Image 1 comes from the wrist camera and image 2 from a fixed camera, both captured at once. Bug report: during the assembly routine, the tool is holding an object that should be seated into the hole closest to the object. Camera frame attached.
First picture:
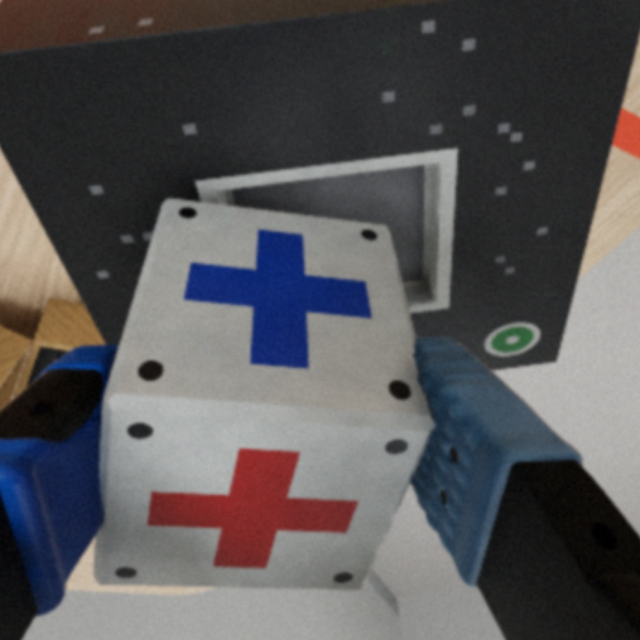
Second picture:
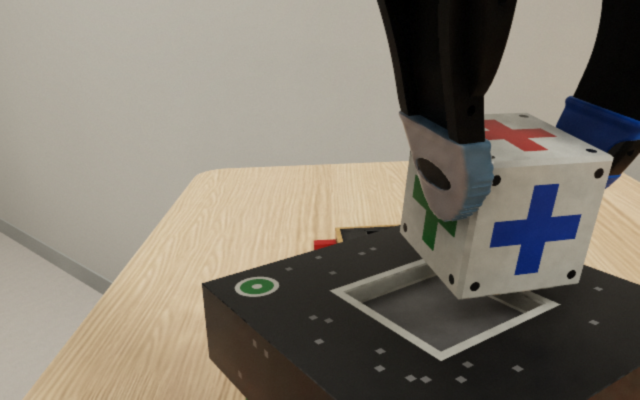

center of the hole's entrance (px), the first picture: x=337, y=252
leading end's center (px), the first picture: x=263, y=292
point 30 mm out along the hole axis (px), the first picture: x=352, y=363
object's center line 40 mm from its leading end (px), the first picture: x=255, y=463
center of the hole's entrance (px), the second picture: x=441, y=297
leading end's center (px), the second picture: x=483, y=258
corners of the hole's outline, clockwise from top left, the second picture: x=344, y=291, x=441, y=257, x=543, y=303, x=440, y=350
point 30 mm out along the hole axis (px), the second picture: x=443, y=219
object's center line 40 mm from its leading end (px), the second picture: x=503, y=156
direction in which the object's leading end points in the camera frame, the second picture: [-0.06, 0.91, 0.42]
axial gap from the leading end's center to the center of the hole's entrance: 11.5 mm
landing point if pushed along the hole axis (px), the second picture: x=481, y=286
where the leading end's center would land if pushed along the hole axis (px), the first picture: x=263, y=253
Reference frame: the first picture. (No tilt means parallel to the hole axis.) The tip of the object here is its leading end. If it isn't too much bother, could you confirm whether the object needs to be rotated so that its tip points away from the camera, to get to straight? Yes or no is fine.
No
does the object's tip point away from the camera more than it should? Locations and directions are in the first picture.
yes
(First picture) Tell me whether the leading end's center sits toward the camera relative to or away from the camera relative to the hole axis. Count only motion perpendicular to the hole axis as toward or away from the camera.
toward
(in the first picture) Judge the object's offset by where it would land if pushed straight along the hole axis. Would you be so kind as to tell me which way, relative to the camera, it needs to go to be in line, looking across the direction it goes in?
Away from the camera
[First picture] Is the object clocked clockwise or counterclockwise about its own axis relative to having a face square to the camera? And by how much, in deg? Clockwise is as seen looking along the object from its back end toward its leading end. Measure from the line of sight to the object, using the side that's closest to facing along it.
clockwise, 7°
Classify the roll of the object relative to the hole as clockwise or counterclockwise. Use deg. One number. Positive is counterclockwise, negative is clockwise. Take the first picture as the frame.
-17
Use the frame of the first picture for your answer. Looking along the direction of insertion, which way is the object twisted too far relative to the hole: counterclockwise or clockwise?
clockwise
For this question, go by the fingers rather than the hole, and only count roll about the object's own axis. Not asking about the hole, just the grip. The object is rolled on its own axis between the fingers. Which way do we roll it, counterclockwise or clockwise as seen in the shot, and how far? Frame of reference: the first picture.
Counterclockwise, 9°
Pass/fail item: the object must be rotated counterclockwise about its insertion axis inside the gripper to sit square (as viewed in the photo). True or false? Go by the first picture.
True
